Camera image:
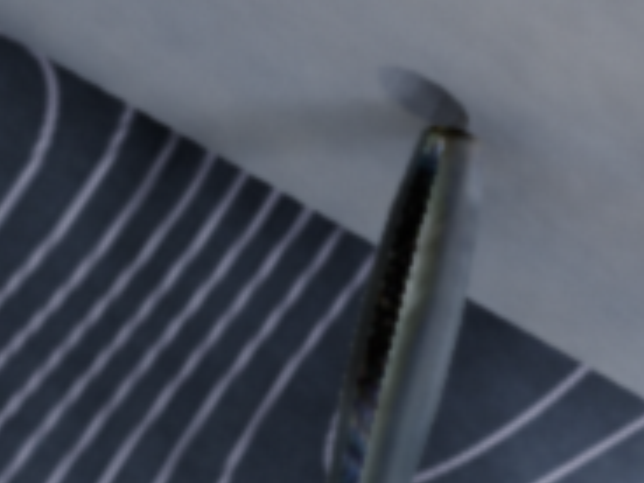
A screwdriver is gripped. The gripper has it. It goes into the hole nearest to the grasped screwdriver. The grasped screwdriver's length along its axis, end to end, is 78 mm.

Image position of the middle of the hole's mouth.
(422, 98)
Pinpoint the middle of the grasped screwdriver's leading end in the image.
(453, 140)
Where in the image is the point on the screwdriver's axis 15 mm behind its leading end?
(402, 334)
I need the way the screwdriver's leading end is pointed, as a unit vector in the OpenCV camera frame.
[0.25, -0.94, 0.22]
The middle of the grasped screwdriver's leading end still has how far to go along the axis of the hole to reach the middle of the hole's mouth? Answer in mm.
2.0 mm
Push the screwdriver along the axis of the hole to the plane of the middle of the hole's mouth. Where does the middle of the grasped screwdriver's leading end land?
(466, 118)
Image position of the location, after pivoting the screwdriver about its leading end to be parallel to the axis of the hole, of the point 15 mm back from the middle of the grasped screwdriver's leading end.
(351, 315)
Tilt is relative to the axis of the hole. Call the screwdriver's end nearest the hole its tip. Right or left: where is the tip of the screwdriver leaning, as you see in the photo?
left
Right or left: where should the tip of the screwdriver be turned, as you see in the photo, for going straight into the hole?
right
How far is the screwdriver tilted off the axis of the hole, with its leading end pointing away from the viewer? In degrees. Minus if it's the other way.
4
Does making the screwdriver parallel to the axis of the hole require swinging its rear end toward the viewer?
No
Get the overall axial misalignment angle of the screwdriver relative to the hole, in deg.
15°
